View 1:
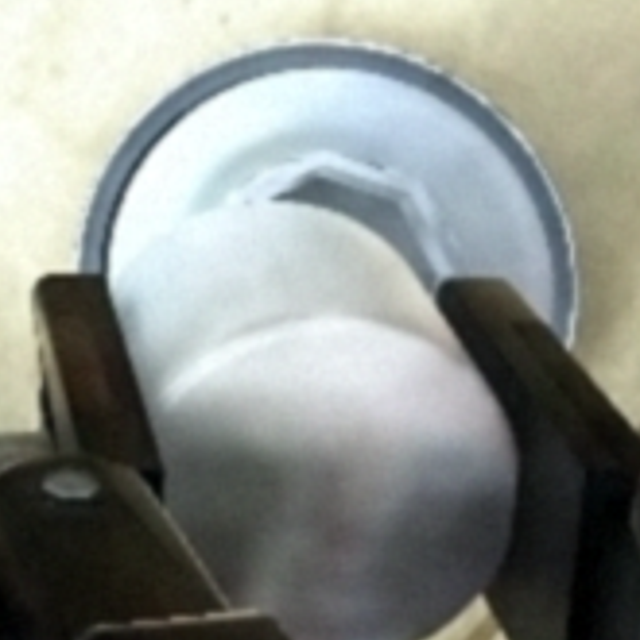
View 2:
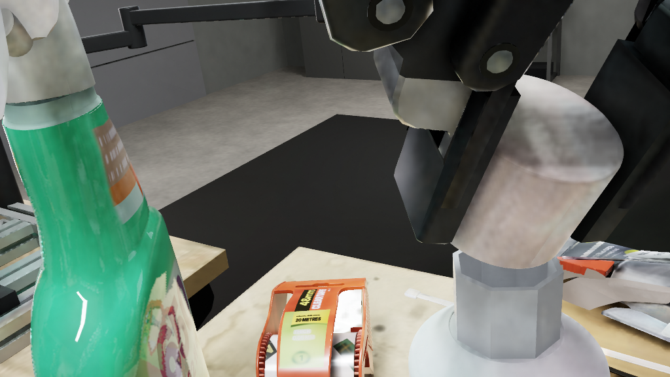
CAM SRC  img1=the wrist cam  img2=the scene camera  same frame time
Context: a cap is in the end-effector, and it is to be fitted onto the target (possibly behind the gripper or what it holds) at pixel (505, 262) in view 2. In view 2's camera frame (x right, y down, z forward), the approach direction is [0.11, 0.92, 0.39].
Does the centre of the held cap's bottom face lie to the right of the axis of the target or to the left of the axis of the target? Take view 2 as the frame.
left

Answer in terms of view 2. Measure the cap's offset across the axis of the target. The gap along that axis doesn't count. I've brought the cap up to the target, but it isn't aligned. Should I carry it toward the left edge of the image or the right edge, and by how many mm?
The right edge, 3 mm

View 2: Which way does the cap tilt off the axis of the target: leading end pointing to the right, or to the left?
left

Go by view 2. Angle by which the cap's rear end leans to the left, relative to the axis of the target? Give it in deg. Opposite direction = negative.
-21

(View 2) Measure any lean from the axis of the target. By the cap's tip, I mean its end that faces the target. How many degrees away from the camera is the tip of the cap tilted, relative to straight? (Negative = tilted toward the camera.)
18°

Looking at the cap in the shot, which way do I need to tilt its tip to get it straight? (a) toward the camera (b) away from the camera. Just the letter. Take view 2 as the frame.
a

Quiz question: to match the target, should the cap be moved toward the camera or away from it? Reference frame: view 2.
Away from it

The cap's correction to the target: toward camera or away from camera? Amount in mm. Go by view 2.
Away from camera, 10 mm.
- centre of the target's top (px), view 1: (331, 280)
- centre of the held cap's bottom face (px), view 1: (259, 359)
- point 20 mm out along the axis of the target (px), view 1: (337, 280)
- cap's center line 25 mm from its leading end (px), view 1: (320, 502)
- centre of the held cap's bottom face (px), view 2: (492, 210)
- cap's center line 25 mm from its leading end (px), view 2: (540, 122)
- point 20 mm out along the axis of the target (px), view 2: (505, 188)
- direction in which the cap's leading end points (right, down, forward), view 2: [-0.18, 0.70, 0.69]
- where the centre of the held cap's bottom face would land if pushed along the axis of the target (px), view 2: (492, 283)
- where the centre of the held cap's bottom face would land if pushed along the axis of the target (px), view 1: (262, 352)

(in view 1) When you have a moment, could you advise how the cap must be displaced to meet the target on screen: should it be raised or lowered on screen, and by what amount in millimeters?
Raised, 7 mm

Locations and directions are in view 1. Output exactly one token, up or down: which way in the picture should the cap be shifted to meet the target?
up
